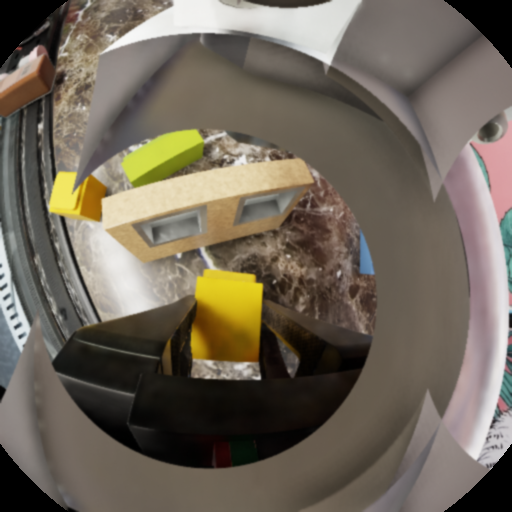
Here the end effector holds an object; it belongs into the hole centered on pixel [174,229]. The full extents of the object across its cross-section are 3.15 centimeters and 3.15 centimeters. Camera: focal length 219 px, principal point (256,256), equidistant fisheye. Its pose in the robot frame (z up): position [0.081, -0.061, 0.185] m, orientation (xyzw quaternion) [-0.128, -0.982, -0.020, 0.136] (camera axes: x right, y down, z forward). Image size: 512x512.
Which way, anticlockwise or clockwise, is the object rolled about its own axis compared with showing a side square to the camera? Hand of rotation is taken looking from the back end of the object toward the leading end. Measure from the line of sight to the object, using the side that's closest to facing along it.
clockwise
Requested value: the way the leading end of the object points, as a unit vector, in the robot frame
[-0.38, -0.88, -0.29]
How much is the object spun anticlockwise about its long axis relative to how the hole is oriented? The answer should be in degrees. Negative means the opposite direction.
-1.8
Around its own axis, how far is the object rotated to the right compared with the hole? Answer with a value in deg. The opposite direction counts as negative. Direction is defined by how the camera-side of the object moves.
1.8
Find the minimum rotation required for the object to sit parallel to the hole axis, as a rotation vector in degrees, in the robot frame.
[-3, -6, 22]
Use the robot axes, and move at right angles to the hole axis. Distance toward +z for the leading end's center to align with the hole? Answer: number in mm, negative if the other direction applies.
-0.9
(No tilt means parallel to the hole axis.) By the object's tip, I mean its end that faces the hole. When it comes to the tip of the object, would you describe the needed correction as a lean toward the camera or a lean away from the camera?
Toward
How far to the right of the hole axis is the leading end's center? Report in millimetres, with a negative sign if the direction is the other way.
22.5
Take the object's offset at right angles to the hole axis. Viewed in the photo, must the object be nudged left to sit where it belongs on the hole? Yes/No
Yes
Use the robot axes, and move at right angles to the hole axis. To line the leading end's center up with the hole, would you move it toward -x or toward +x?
+x
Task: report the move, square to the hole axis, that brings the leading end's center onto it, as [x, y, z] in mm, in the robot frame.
[22.5, 0.2, -0.9]
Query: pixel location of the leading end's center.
(228,277)
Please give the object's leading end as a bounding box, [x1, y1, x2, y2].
[203, 268, 257, 283]
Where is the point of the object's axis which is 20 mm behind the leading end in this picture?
(225,313)
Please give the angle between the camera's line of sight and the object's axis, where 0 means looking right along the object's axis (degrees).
77.6
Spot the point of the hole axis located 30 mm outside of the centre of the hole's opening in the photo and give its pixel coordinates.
(185,278)
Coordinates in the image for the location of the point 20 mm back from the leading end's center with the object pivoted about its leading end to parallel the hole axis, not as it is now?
(239,312)
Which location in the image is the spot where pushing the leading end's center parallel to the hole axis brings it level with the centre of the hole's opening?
(211,218)
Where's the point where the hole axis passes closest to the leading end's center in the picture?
(188,288)
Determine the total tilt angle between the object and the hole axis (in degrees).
22.5
